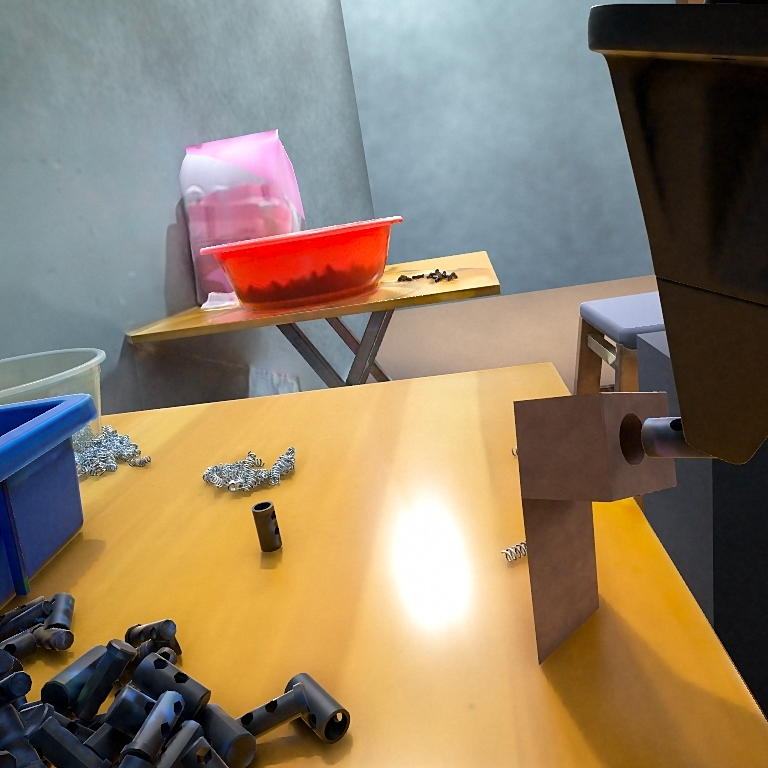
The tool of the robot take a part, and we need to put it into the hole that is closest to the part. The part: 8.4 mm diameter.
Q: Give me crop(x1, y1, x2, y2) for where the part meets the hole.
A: crop(600, 390, 730, 520)
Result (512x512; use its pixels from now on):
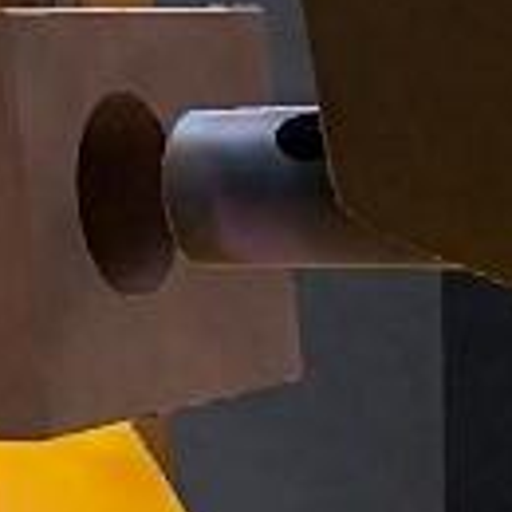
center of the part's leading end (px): (191, 188)
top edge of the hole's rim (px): (121, 91)
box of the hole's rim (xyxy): [75, 91, 180, 299]
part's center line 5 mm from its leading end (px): (287, 187)
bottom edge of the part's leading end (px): (196, 266)
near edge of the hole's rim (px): (76, 196)
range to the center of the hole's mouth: 14.6 cm
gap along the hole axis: 0.5 cm
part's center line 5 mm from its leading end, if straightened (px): (283, 185)
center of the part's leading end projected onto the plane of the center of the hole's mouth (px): (106, 191)
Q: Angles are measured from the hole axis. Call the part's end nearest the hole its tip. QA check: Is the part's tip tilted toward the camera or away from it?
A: The tip is tilted 5° toward the camera.
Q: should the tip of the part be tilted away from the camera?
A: yes
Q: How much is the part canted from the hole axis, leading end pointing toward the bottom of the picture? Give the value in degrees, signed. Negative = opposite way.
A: -1
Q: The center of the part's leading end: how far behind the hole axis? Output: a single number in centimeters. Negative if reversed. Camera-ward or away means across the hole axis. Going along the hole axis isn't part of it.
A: -0.3
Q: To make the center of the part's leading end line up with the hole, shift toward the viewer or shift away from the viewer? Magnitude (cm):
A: away, 0.3 cm
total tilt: 5°
